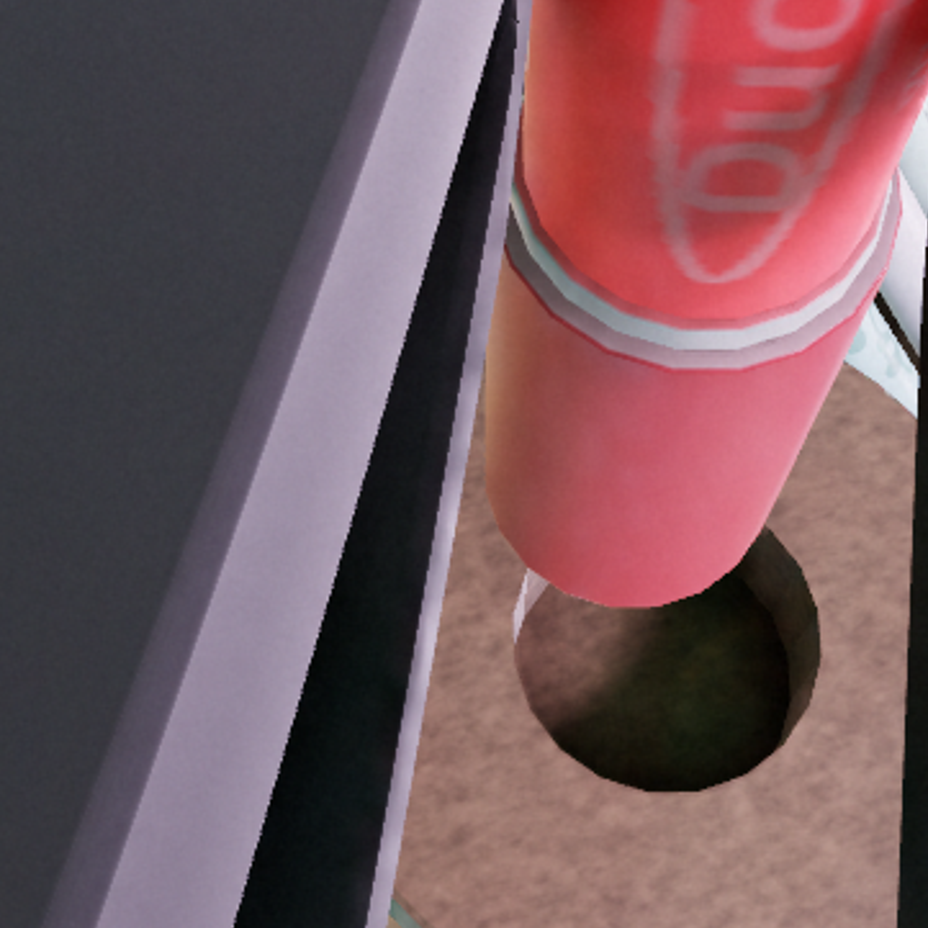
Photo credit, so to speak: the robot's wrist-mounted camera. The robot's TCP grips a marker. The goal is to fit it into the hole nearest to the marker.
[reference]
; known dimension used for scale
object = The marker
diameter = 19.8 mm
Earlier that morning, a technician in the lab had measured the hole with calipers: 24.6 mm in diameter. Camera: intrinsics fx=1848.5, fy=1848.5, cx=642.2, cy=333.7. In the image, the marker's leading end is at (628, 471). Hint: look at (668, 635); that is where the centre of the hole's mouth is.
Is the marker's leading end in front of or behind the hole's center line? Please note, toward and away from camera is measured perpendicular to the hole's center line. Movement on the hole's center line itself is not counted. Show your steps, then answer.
Leading end at (628, 471), hole at (668, 635)
Gap along the axis ≈ 24.0 mm
Pushed straight in, it lands at (605, 568)
Its miss has a component of 45.6 px away from the viewer
Scale that way ≈ 12.06 px/mm
Offset = 45.6 / 12.06 = 3.8 mm
=> Behind
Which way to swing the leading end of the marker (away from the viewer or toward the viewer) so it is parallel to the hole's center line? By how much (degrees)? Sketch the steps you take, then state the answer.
If it were straight, the marker would be seen about 20° from end-on
It's seen about 19° from end-on
Its back end leans 20 - 19 = 1° toward the viewer, so its leading end points away from the viewer
=> Toward, 1°
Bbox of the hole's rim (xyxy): [513, 489, 821, 792]
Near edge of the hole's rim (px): (622, 786)
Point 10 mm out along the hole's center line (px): (680, 603)
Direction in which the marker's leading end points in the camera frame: [-0.08, 0.39, 0.92]
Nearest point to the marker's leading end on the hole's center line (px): (702, 549)
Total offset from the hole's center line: 7.5 mm
